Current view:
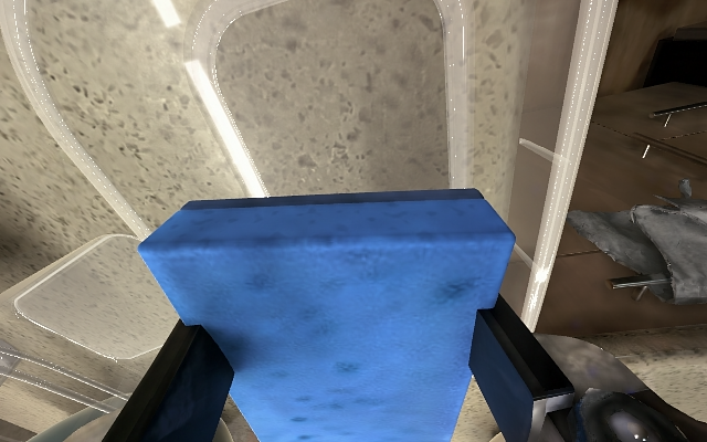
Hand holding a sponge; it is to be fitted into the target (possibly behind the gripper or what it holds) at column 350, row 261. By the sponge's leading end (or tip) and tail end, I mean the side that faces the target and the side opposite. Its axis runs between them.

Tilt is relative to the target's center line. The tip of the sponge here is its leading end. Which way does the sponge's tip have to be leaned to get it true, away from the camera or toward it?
Toward
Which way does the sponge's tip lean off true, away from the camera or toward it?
Away
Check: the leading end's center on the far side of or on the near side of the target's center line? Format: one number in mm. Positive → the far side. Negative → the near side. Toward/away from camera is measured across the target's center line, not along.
24.9
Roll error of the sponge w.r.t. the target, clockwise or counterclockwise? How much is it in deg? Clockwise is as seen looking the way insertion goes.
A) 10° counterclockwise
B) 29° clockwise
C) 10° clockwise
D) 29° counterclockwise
C
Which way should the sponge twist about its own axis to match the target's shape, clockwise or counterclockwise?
counterclockwise
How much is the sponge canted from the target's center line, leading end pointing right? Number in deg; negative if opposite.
0
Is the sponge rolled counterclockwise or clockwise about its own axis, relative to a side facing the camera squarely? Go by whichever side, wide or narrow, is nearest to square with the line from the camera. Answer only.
counterclockwise
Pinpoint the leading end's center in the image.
(345, 331)
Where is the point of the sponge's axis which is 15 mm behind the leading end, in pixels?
(342, 374)
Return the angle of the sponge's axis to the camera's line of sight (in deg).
55°
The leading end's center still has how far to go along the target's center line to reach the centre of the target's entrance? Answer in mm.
9.4 mm
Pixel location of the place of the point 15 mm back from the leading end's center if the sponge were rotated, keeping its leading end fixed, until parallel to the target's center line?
(342, 375)
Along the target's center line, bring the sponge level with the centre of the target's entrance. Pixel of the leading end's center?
(346, 308)
